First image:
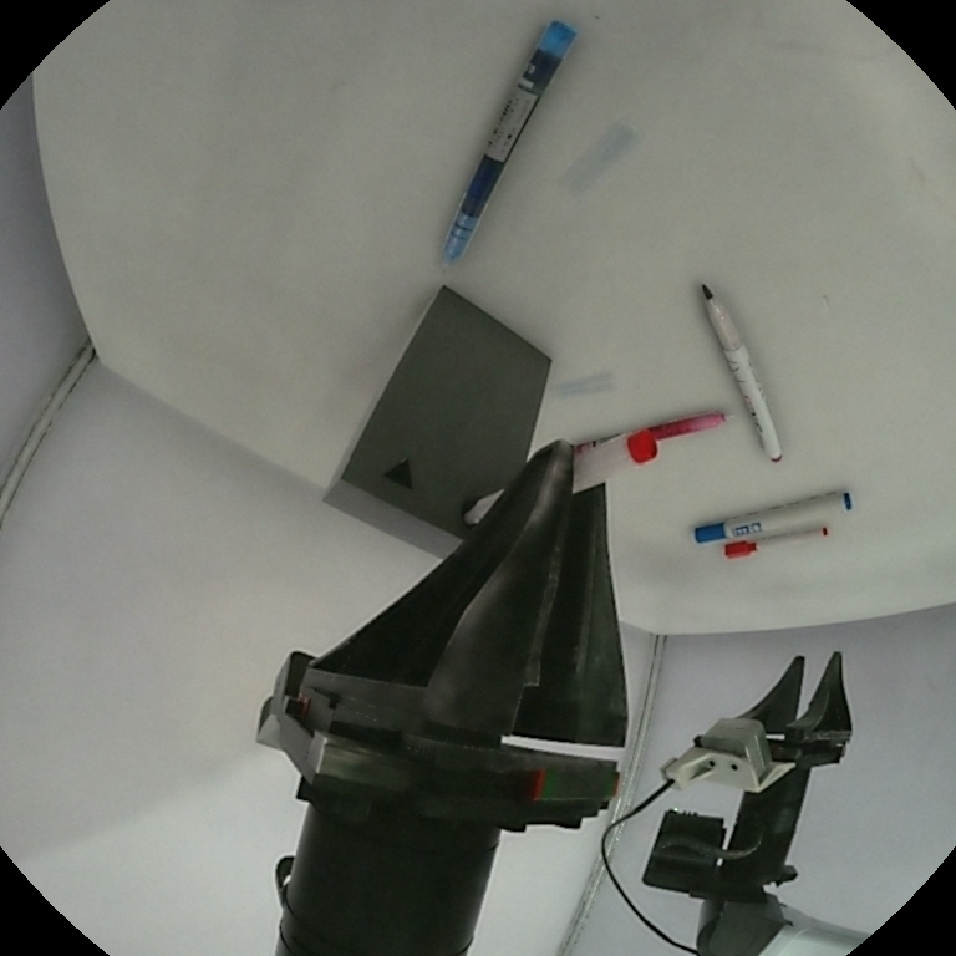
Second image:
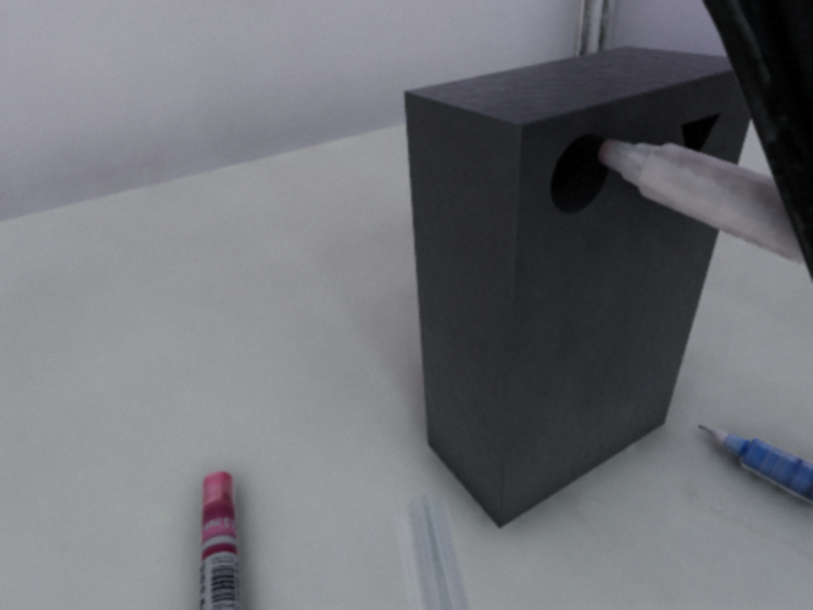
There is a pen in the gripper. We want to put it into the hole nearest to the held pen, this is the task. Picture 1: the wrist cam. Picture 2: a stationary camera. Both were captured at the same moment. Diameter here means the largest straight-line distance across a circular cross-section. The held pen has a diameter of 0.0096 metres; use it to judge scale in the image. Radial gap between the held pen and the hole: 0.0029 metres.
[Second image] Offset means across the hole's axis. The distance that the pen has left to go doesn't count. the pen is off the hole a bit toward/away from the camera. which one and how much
away, 2.0 mm
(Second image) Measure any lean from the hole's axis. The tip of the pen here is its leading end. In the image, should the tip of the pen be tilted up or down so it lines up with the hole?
down
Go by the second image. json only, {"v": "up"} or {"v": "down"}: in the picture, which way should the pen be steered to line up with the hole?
{"v": "down"}
